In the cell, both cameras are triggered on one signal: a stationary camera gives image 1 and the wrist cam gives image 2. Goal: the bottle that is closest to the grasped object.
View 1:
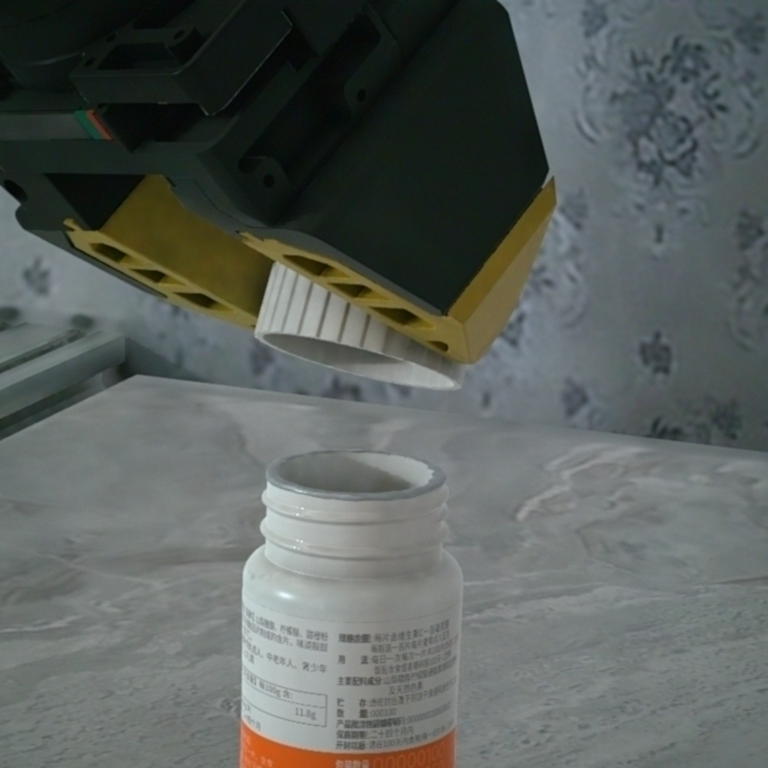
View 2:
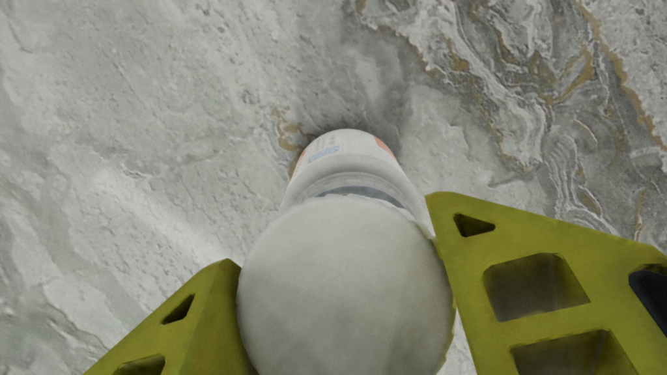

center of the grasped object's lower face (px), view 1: x=357, y=361
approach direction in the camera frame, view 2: [0.01, -0.26, 0.97]
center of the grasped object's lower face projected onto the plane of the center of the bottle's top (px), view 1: x=354, y=471
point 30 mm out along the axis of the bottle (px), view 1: x=360, y=321
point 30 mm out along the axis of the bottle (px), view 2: x=358, y=313
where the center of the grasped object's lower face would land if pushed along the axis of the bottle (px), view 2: x=352, y=253
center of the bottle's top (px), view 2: x=353, y=252
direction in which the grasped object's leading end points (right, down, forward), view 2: [0.26, 0.08, 0.96]

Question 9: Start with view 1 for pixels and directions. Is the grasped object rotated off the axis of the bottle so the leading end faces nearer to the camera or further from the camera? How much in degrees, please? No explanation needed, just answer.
20.7° nearer

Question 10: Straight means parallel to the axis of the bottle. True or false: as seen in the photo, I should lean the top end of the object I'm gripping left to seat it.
True

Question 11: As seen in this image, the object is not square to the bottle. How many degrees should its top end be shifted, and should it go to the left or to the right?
12.7 degrees, to the left
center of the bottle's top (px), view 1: x=355, y=471
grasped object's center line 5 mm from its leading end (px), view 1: x=364, y=336
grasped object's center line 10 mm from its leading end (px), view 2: x=344, y=302
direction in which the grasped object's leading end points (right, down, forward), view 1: [-0.24, 0.96, -0.12]
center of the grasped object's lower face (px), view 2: x=355, y=294
